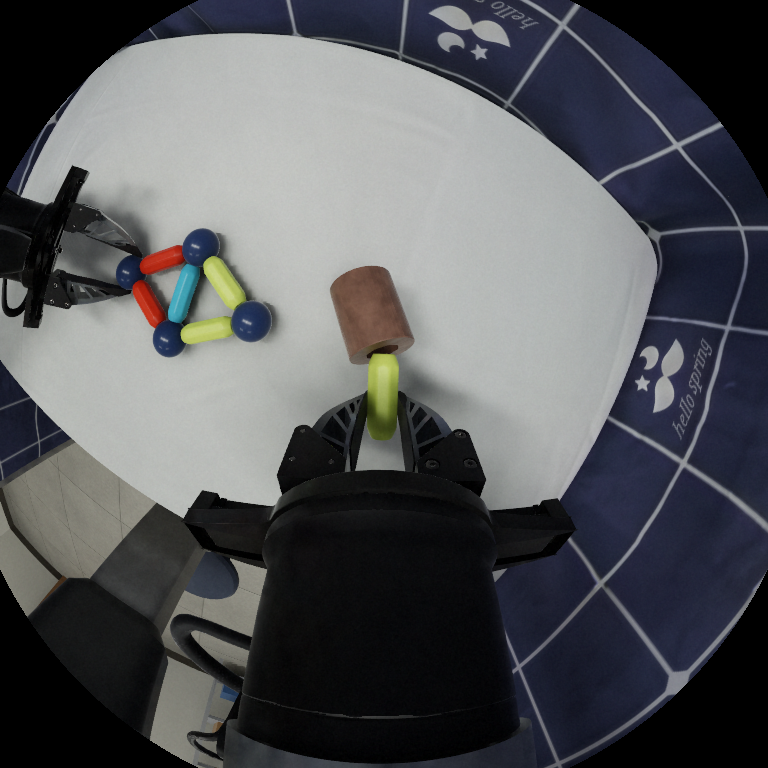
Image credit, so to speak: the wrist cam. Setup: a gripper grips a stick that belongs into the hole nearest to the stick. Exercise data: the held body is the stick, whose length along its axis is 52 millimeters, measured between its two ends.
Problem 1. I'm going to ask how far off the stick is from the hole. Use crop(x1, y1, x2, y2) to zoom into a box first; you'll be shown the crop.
crop(320, 300, 480, 460)
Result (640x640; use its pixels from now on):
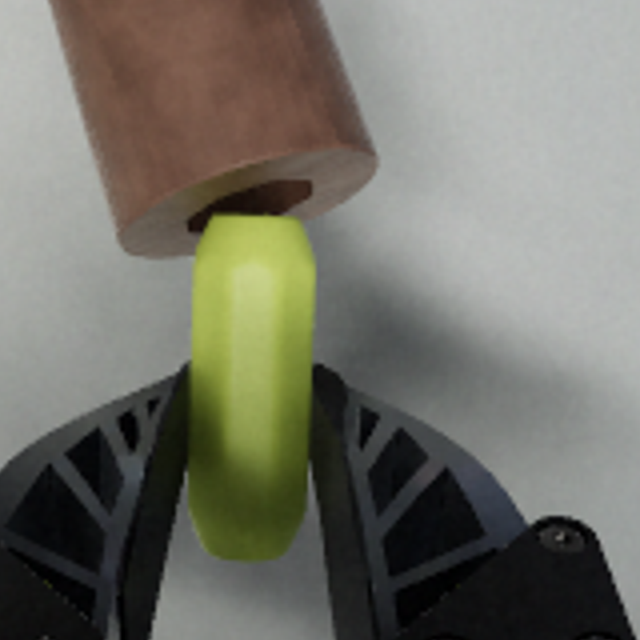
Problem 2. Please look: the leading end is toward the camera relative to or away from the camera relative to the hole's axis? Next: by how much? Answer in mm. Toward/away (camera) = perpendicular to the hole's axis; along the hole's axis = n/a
Hard to tell from this view: somewhere between 9.0 mm toward and 1.0 mm away. A closer look or another angle would help.
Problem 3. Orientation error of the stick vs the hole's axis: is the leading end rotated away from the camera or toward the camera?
toward
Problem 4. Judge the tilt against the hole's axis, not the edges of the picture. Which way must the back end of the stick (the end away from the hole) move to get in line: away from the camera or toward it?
Toward it
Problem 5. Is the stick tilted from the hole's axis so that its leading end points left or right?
right
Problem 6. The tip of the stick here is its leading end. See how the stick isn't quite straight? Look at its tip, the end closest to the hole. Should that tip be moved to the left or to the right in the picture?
Left
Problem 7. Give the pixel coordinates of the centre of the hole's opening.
(250, 207)
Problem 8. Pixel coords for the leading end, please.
(256, 215)
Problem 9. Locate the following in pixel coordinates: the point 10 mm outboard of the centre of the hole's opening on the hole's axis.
(269, 267)
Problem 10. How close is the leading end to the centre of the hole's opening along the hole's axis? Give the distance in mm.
2.7 mm
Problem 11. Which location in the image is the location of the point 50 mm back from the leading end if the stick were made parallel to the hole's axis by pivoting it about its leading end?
(359, 535)
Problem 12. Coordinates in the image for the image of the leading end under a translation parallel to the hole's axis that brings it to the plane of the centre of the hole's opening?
(250, 198)
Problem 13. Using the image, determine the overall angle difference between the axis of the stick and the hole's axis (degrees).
25.1°
